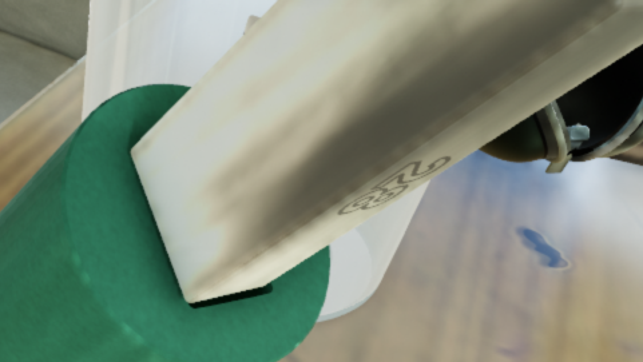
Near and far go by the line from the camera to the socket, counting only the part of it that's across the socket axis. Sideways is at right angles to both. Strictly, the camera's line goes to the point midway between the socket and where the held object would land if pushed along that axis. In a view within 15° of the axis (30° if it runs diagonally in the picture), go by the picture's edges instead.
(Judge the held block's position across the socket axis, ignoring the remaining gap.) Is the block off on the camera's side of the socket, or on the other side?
the camera's side
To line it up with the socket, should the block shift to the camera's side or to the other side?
the other side
